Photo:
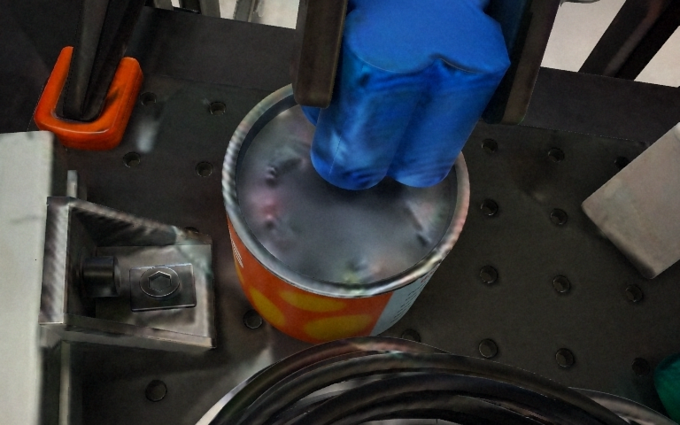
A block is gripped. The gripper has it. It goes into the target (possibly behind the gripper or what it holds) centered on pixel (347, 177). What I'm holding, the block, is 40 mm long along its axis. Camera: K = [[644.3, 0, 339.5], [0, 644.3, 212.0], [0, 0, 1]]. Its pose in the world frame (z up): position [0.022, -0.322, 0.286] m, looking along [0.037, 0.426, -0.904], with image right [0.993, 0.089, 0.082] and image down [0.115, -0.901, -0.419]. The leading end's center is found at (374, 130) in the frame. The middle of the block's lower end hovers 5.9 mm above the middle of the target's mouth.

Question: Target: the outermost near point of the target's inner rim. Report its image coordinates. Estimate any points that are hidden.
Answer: (324, 280)

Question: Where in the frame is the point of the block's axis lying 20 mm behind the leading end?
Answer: (395, 76)

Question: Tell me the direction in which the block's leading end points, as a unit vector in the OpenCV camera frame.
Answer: [-0.20, 0.53, 0.82]

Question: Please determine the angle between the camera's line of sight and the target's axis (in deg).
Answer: 29

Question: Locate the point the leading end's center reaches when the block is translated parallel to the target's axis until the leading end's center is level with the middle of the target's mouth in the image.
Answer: (371, 142)

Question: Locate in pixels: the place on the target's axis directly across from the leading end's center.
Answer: (349, 166)

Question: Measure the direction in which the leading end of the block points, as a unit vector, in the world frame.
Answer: [-0.10, -0.15, -0.98]

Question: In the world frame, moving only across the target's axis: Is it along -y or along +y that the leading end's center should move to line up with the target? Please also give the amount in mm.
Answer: 11.3 mm -y

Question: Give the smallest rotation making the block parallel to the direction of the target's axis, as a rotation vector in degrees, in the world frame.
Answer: [8, -6, 0]

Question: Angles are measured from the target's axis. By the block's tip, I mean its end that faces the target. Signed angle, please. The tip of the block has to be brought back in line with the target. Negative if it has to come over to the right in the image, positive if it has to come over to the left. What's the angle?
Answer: -5°

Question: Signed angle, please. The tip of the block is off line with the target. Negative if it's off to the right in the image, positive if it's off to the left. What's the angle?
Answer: 5°

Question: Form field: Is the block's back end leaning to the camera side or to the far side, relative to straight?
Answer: The back end leans 9° to the far side.

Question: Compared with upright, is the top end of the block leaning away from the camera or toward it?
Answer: away

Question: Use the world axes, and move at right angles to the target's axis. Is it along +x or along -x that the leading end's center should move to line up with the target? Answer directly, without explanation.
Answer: -x

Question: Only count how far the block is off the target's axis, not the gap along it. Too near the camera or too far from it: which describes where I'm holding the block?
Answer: Too far from it.

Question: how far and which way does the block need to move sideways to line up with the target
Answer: 4.2 mm left
